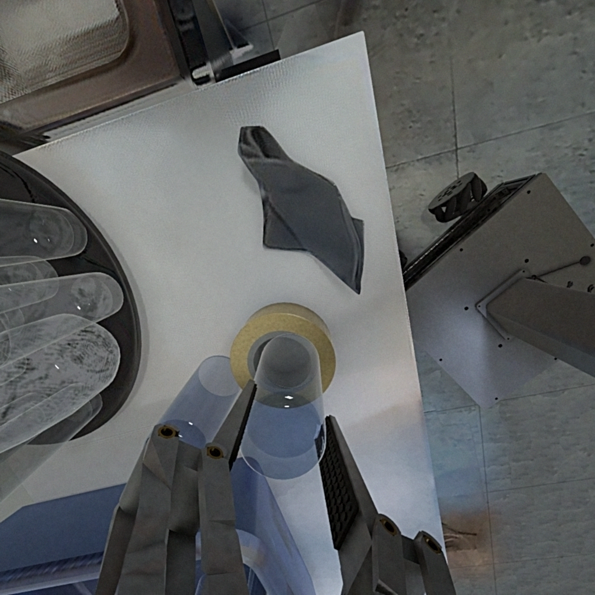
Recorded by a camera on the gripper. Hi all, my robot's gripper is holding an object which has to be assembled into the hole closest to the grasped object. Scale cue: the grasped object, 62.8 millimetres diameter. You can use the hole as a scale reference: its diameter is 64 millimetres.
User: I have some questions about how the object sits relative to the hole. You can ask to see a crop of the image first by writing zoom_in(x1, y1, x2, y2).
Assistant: zoom_in(150, 280, 420, 550)
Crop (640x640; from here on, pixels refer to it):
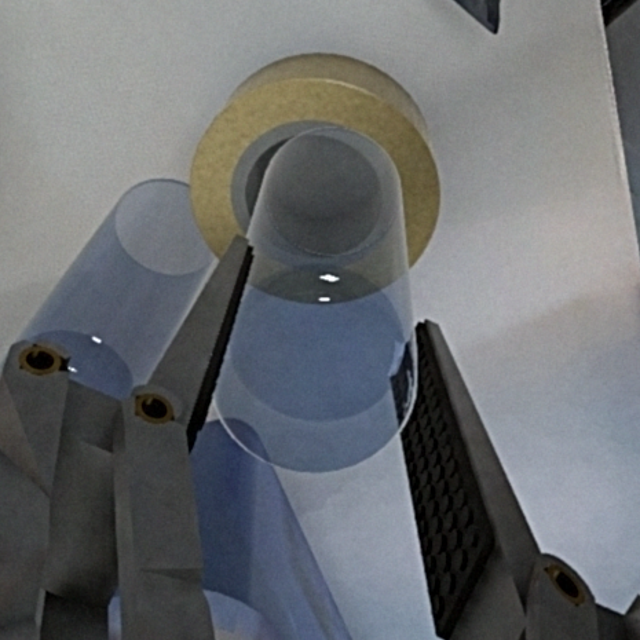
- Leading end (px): (332, 192)
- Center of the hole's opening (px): (313, 198)
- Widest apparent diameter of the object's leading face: 137 px
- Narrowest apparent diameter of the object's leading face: 129 px
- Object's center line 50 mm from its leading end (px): (326, 246)
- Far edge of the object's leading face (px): (320, 255)
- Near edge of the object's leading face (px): (344, 127)
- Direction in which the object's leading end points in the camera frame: [0.01, -0.15, 0.99]
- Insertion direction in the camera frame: [0.05, -0.26, 0.96]
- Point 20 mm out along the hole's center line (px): (308, 222)
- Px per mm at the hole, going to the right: 2.1
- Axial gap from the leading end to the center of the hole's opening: 3.8 mm
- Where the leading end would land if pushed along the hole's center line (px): (332, 188)

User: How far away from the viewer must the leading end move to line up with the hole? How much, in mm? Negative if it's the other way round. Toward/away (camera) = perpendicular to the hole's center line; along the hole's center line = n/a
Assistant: 7.0

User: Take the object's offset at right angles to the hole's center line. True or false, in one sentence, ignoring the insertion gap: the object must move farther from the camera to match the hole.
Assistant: True, it must move farther from the camera.

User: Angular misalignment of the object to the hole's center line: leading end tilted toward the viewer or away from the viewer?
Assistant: Away

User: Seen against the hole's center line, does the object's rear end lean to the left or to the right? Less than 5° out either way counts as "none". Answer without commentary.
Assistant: none
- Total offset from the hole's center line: 10.5 mm
